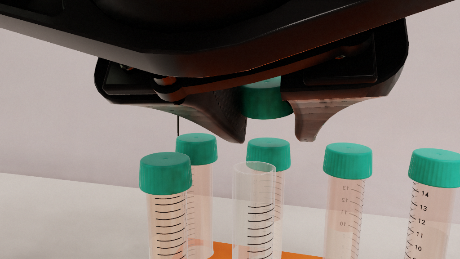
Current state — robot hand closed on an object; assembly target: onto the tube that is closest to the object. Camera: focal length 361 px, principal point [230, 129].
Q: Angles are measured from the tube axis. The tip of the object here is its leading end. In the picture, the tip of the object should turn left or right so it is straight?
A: left

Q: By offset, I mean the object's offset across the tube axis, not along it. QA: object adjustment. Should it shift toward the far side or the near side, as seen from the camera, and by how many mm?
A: Near side, 6.4 mm

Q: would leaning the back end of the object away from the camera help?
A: yes

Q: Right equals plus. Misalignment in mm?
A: 4.8 mm

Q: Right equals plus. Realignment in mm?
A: -4.8 mm

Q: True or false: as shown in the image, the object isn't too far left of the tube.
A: True
